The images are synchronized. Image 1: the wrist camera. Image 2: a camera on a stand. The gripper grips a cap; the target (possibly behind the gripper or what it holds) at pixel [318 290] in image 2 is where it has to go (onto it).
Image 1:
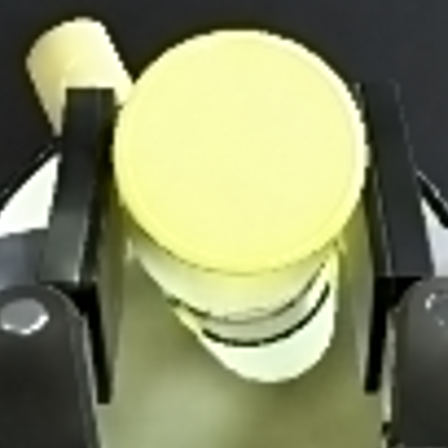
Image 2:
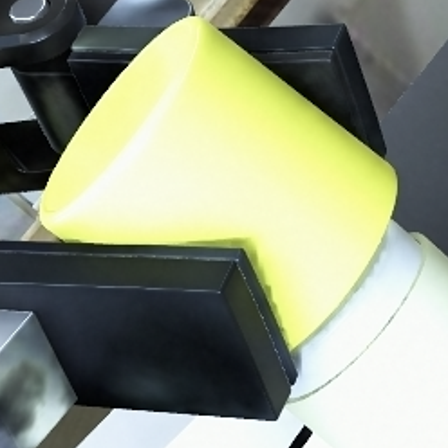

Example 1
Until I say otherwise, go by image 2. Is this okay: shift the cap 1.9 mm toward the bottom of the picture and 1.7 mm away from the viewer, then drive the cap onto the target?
No. Tilt the cap's tail end 4° toward the top of the picture and 5° away from the viewer, pivoting on its leading end. Then make that move, and slide it straight on.
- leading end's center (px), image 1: (231, 205)
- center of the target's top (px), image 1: (235, 227)
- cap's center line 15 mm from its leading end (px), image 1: (235, 178)
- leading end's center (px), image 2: (312, 263)
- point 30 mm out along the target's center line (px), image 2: (131, 129)
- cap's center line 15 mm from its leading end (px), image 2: (215, 191)
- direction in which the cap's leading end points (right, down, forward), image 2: [0.75, 0.57, 0.32]
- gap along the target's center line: 3.3 mm
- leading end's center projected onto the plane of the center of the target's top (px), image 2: (332, 281)
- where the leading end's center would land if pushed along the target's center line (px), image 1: (233, 209)
